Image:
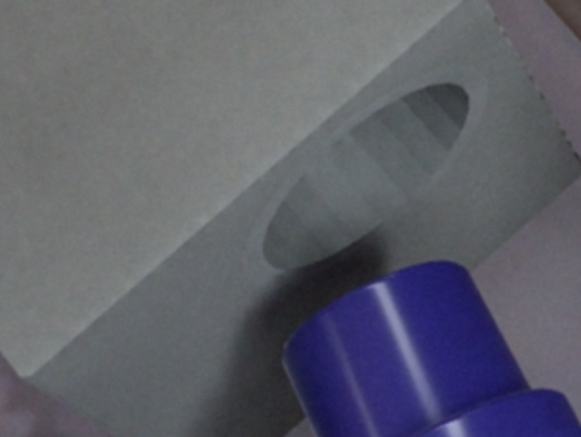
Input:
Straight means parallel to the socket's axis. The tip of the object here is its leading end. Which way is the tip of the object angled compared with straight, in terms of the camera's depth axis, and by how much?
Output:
Toward the camera, 3.3°

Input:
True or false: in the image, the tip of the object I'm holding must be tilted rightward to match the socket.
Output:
False

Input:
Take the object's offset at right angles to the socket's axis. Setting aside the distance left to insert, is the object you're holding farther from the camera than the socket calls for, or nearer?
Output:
Farther

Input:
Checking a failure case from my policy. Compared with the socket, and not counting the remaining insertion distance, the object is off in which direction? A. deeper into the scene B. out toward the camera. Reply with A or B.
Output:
A

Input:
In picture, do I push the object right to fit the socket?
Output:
Yes

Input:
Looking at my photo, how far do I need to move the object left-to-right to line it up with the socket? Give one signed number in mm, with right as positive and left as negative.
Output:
+9.7 mm
